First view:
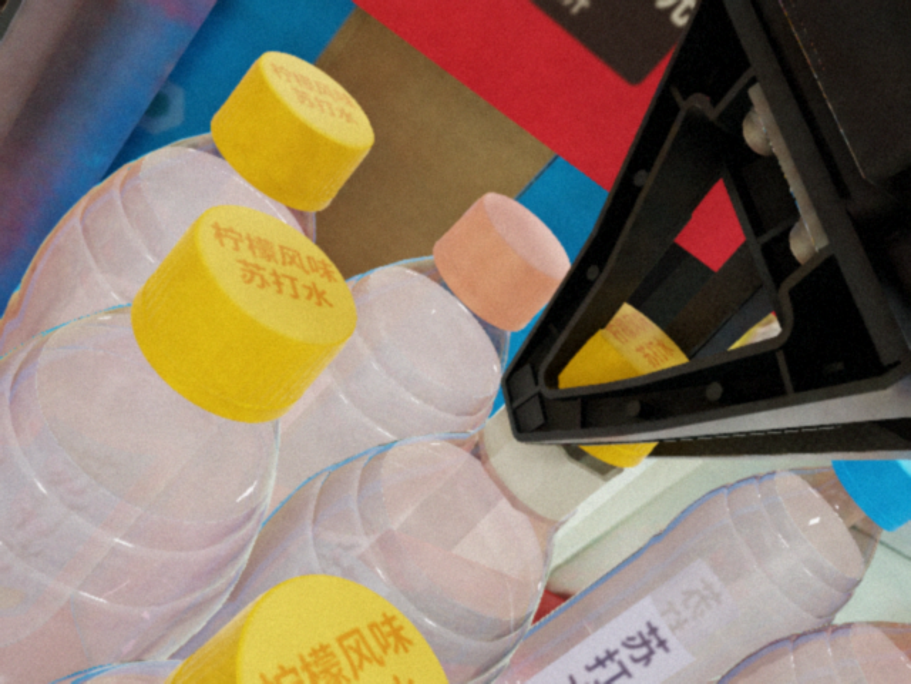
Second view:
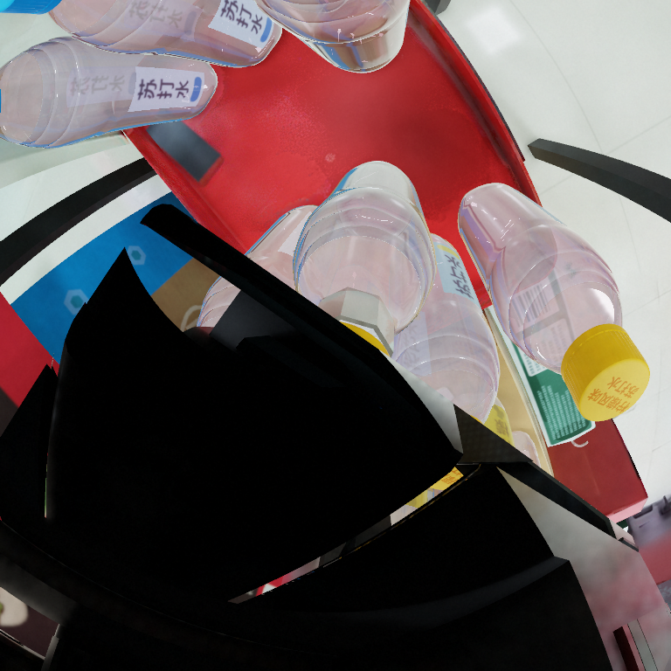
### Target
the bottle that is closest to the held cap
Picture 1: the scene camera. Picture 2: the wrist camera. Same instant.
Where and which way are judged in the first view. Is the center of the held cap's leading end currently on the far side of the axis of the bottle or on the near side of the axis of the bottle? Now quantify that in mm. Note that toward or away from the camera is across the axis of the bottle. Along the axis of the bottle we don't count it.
far side, 3 mm
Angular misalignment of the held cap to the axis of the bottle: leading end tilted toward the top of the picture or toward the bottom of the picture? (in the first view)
down
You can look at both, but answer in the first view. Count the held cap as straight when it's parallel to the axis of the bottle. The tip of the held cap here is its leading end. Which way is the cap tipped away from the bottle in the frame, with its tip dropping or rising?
dropping
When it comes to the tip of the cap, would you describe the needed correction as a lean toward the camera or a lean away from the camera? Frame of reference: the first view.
Away
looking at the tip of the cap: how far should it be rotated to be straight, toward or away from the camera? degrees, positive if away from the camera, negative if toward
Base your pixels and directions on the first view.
+2°
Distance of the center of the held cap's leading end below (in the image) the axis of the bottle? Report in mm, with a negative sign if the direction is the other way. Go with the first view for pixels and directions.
-2
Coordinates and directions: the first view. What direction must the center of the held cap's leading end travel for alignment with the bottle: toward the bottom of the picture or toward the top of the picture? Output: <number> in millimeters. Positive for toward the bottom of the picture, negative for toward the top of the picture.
2
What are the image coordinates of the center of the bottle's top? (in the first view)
[577, 427]
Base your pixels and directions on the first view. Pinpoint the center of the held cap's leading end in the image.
[581, 407]
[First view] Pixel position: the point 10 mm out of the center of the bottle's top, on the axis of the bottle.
[612, 396]
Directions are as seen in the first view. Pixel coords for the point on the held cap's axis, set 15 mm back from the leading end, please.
[630, 354]
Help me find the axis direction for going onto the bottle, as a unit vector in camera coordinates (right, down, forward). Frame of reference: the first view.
[-0.63, 0.63, 0.45]
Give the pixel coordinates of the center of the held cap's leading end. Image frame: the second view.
[336, 363]
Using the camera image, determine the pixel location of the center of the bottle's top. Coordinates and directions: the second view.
[347, 353]
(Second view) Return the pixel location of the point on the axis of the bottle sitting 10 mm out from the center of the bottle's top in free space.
[342, 378]
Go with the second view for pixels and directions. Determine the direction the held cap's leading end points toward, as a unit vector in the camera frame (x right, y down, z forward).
[0.20, -0.66, 0.73]
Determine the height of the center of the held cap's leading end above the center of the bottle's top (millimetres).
2 mm
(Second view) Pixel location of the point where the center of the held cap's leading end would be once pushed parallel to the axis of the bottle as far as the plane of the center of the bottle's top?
[337, 358]
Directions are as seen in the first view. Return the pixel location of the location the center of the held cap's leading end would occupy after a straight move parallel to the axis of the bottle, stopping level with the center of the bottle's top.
[573, 414]
